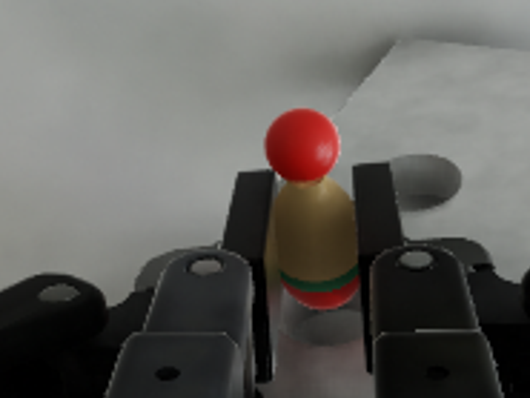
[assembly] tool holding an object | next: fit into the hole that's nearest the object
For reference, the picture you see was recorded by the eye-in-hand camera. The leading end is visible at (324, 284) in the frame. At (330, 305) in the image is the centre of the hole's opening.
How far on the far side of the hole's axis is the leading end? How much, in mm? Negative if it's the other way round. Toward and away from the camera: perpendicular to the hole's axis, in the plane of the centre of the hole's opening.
0
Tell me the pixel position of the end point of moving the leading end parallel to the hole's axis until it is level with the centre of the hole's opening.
(328, 306)
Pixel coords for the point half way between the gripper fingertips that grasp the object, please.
(318, 212)
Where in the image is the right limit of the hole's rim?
(387, 295)
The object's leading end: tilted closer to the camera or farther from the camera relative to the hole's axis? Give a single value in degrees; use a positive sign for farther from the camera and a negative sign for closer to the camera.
9
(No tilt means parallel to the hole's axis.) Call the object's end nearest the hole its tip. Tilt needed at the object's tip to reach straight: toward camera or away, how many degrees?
Toward, 9°
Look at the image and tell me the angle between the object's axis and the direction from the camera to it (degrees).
38°
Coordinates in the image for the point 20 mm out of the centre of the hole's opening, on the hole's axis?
(317, 223)
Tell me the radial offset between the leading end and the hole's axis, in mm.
0 mm
